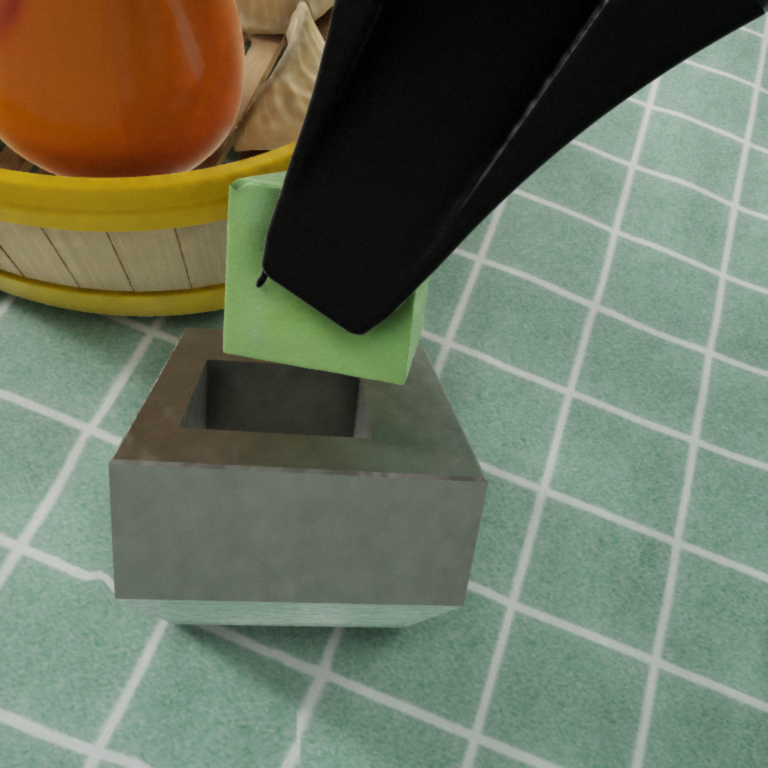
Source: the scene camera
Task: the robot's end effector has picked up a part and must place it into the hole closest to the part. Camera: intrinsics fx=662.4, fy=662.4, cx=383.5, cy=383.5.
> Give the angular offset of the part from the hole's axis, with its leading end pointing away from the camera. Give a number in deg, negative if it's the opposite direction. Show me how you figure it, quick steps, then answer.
If it were straight, the part would be seen about 71° from end-on
It's seen about 72° from end-on
Its back end leans 72 - 71 = 1° away from the camera, so its leading end points toward the camera
So: -1
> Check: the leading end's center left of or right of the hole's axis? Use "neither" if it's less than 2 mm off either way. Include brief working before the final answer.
Leading end at [332, 344], hole at [281, 394]
Gap along the axis ≈ 14.5 mm
Pushed straight in, it lands at [326, 408]
Its miss has a component of 45.6 px right
Scale that way ≈ 4.62 px/mm
Offset = 45.6 / 4.62 = 9.9 mm
So: right
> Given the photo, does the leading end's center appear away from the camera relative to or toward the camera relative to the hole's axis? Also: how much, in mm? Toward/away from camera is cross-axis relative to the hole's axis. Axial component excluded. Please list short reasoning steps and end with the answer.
Leading end at [332, 344], hole at [281, 394]
Gap along the axis ≈ 14.5 mm
Pushed straight in, it lands at [326, 408]
Its miss has a component of 10.7 px toward the camera
Scale that way ≈ 1.87 px/mm
Offset = 10.7 / 1.87 = 5.7 mm
So: toward, 5.7 mm
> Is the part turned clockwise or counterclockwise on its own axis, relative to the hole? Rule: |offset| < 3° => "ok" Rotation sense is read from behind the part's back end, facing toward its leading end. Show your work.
Across its leading end, its midline runs from [251, 332] to [414, 357]
Matched to the hole, that would run from [247, 337] to [414, 351]
So it's rolled about 14° clockwise
So: clockwise
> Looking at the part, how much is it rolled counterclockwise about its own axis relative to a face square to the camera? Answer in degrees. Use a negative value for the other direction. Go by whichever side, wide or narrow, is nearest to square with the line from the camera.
-11
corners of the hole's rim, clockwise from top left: [207, 358], [360, 369], [373, 438], [178, 427]
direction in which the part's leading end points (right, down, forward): [-0.12, 0.93, 0.35]
